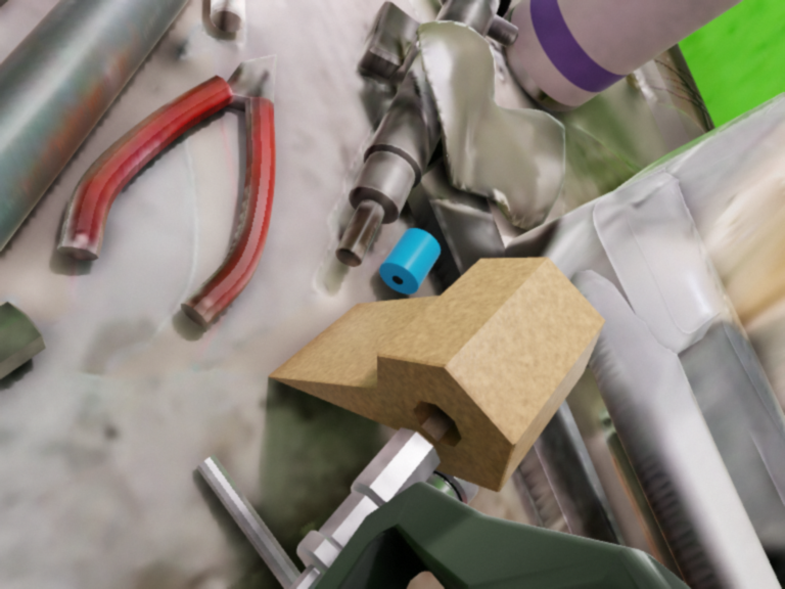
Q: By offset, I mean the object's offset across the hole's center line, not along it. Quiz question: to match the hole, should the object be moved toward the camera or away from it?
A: Toward it

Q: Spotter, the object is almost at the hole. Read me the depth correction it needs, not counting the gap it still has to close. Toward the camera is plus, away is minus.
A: +3 mm

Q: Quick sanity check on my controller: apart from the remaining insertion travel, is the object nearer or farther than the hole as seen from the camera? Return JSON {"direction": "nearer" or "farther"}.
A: {"direction": "farther"}
